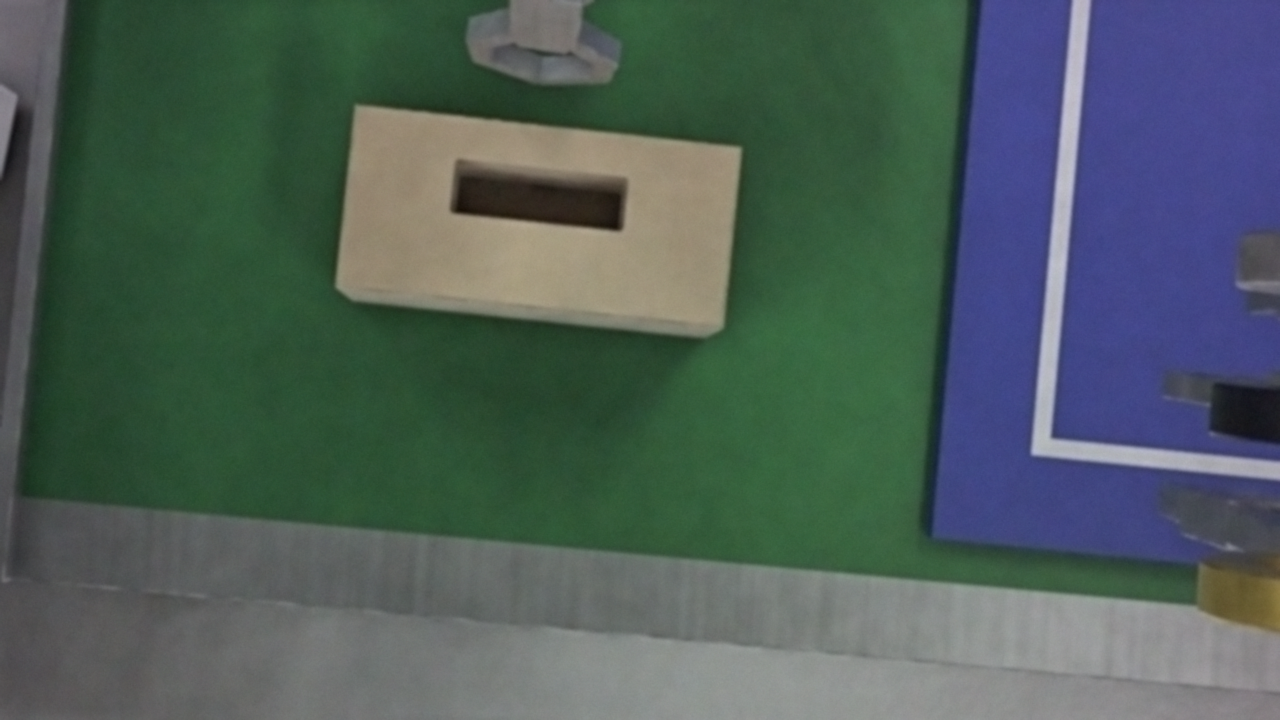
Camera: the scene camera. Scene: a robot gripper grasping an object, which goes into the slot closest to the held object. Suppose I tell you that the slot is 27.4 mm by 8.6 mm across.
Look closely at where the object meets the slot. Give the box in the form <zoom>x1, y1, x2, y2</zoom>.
<zoom>420, 0, 770, 350</zoom>
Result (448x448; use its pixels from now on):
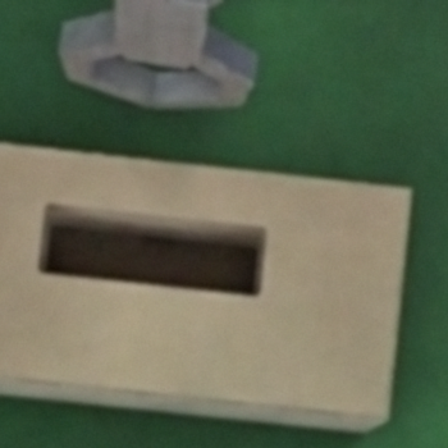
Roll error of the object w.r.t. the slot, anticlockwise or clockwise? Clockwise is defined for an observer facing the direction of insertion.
Clockwise
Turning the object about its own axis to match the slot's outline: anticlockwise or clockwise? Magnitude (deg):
3° anticlockwise
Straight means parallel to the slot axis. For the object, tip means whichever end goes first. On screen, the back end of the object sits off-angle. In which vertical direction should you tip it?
Down
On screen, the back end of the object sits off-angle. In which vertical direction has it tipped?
Up
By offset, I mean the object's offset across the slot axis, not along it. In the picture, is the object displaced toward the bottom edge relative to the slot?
No
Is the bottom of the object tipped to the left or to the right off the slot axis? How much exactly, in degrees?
1° left
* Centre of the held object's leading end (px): (155, 92)
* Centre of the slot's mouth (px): (152, 249)
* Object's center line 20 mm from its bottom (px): (159, 42)
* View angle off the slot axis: 7°
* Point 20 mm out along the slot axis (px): (154, 229)
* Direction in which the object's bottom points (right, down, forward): [-0.08, 0.15, 0.99]
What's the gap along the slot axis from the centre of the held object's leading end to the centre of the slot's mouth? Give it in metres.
Can't tell exactly when looking along the axis: probably 0.0000 to 0.0280 m. A side view would settle it.
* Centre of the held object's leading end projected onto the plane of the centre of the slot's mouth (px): (154, 96)
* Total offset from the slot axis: 0.0188 m
